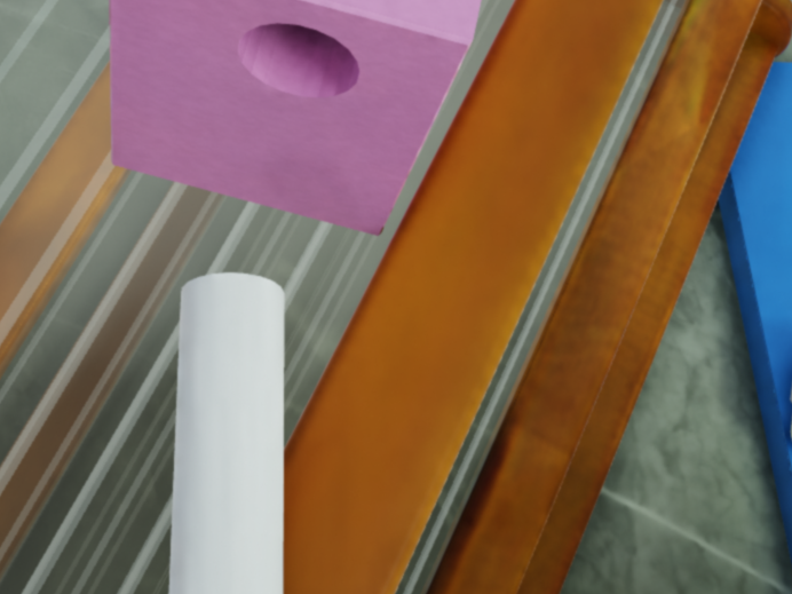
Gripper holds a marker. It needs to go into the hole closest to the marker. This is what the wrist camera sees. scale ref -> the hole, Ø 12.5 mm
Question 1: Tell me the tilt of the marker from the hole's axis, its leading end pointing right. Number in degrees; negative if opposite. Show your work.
Leading end at (232, 293)
20 mm back along its center line: (227, 506)
If it were straight, that would be at (176, 500)
The difference has a component of 51.3 px right
At about 11.56 px/mm, that's 51.3 / 11.56 = 4.4 mm
Its back end leans asin(4.4 / 20) = 13° that way, so its leading end points left
=> -13
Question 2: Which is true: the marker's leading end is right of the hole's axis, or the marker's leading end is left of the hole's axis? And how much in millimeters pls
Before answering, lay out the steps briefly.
Leading end at (232, 293), hole at (298, 62)
Gap along the axis ≈ 26.0 mm
Pushed straight in, it lands at (295, 61)
Its miss has a component of 2.5 px left
Scale that way ≈ 9.95 px/mm
Offset = 2.5 / 9.95 = 0.3 mm
=> 0.3 mm left
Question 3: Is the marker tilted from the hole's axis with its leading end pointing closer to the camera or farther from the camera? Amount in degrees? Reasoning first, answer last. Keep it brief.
If it were straight, the marker would be seen about 68° from end-on
It's seen about 67° from end-on
Its back end leans 68 - 67 = 1° closer to the camera, so its leading end points farther from the camera
=> 1° farther
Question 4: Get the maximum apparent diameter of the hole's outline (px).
125
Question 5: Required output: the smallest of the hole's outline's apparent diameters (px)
68
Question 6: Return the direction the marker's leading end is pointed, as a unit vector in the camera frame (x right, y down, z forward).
[0.01, -0.92, 0.39]
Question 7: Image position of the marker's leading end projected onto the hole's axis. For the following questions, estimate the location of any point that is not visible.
(235, 294)
